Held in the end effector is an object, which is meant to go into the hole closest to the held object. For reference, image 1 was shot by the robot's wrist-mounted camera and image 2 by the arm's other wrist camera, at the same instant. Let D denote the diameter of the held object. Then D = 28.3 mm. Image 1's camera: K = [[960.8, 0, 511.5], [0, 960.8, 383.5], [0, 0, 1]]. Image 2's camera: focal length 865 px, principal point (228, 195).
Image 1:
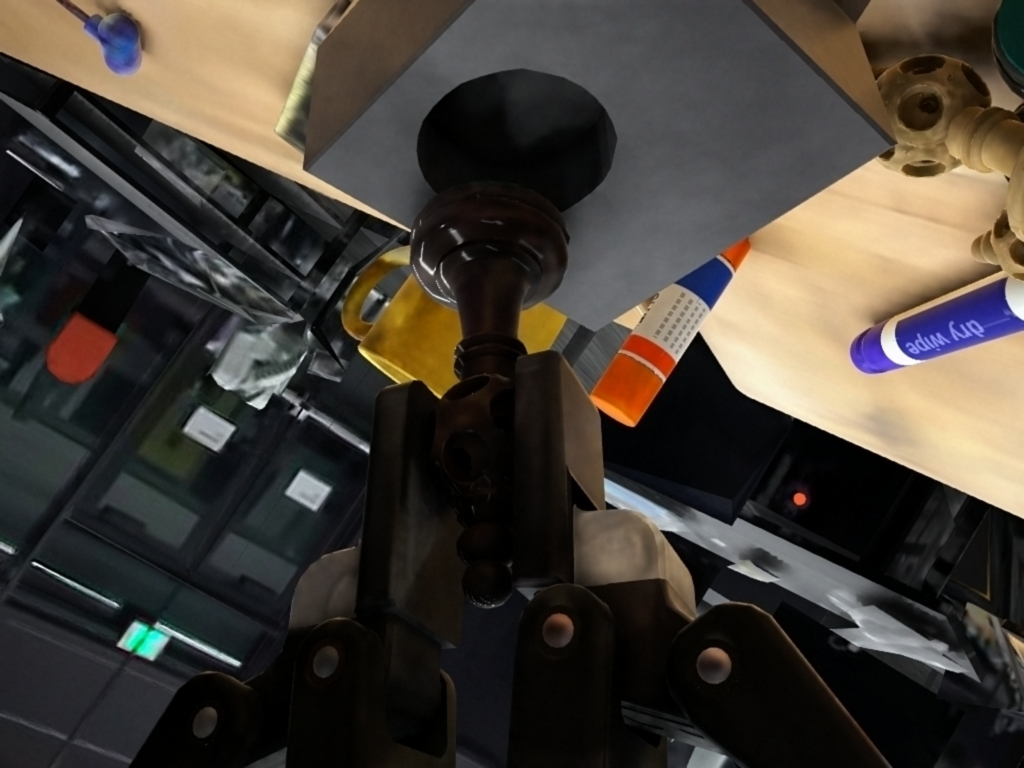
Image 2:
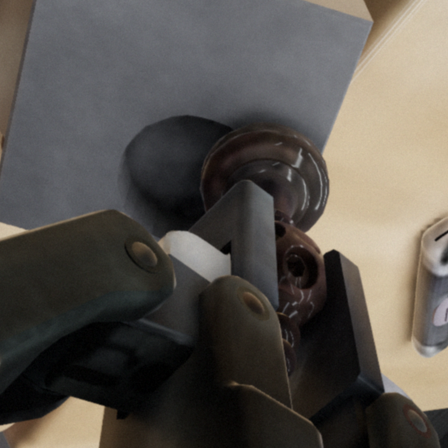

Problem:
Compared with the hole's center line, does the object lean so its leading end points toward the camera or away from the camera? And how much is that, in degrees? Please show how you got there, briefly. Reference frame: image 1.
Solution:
If it were straight, the object would be seen about 48° from end-on
It's seen about 48° from end-on
Its tail end leans 48 - 48 = 0°
Answer: 0 deg
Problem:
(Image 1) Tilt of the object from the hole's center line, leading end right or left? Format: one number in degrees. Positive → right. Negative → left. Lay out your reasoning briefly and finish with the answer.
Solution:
Leading end at (489, 234)
50 mm back along its center line: (491, 482)
If it were straight, that would be at (495, 483)
The difference has a component of 3.5 px left
At about 6.62 px/mm, that's 3.5 / 6.62 = 0.5 mm
Its tail end leans asin(0.5 / 50) = 1° that way, so its leading end points right
Answer: 1
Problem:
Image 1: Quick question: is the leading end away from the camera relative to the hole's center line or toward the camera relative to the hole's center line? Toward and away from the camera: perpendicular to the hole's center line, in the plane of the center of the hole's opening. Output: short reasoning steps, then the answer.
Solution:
Image 1: leading end at (489, 234), hole at (516, 151)
Image 2: leading end at (264, 177), hole at (188, 182)
Let g be the gap along the axis, d the offset away from image 1's camera, and s the offset to the right in image 1
s ≈ -5.2 mm
In image 1 it looks 14.2 mm out along the axis: 0.69 g + 0.73 d + 0.02 s = 14.2
In image 2 it looks -3.9 mm out along the axis: 0.44 g - 0.53 d - 0.73 s = -3.9
Solving: g = 2.9 mm, d = 16.9 mm
Answer: Away
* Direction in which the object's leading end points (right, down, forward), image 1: [-0.02, -0.83, 0.55]
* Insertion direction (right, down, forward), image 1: [-0.03, -0.84, 0.55]
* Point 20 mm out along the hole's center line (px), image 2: (182, 223)
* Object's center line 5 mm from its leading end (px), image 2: (264, 187)
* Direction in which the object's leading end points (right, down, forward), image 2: [0.03, -0.46, 0.89]
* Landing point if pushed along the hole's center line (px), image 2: (264, 172)
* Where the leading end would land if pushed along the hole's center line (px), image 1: (488, 222)
